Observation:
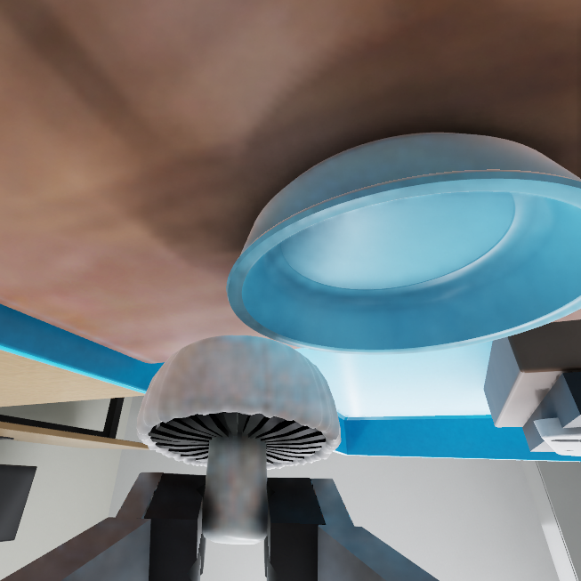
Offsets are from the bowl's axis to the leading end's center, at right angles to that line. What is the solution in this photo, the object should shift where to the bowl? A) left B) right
B

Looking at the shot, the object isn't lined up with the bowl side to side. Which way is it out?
Left

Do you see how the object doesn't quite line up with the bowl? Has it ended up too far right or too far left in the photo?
It's ended up too far left.

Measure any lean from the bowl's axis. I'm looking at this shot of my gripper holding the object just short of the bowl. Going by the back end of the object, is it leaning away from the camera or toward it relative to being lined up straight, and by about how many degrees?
Toward the camera, 11°

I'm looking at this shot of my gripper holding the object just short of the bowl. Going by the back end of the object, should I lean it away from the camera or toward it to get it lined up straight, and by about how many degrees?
Away from the camera, 11°

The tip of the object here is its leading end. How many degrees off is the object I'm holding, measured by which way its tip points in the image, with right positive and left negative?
-3°

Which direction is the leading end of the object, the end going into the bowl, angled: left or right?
left

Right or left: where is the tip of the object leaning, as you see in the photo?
left

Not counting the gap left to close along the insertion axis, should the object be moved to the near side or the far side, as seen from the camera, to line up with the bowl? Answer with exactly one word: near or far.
near

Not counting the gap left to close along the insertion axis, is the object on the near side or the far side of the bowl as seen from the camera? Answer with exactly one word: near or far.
far
